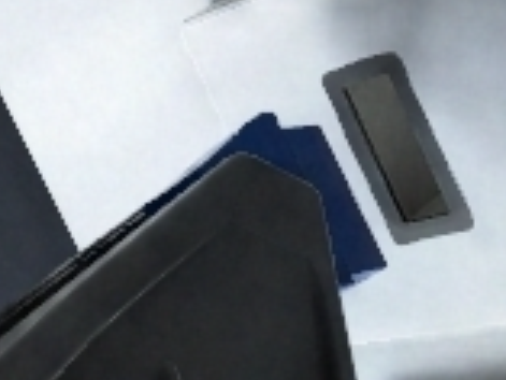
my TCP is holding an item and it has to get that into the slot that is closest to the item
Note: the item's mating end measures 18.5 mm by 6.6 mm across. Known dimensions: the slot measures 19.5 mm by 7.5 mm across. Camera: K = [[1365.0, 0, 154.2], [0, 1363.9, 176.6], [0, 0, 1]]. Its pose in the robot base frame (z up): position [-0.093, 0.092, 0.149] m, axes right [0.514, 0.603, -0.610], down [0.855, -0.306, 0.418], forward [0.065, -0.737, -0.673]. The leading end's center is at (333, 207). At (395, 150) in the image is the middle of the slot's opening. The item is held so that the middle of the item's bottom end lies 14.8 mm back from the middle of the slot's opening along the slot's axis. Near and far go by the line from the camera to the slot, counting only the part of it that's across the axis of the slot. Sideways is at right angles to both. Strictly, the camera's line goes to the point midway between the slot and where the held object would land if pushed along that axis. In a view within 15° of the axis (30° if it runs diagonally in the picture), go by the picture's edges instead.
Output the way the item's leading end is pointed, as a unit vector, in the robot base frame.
[0.33, -0.11, -0.94]
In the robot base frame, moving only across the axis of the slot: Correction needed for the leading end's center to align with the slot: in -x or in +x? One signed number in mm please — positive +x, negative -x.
-1
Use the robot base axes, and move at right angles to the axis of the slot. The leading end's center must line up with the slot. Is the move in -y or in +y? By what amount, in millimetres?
0 mm
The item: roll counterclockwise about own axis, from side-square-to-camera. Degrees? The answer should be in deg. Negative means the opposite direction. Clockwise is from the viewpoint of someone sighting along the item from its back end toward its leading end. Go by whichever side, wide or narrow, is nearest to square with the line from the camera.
+19
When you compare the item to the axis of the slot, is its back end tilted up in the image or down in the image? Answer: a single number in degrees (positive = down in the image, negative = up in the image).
-17
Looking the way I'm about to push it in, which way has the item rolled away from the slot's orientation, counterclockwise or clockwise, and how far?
Counterclockwise, 16°.
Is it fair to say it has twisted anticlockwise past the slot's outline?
Yes
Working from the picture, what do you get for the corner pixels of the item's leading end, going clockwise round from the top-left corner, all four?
(281, 151), (319, 124), (388, 266), (346, 290)
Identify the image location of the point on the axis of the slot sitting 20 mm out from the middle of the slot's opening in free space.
(309, 221)
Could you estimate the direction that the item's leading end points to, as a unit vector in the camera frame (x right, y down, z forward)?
[0.68, -0.08, 0.73]
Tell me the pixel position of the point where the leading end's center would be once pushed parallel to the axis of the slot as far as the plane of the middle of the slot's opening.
(395, 155)
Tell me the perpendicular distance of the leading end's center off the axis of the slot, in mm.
1
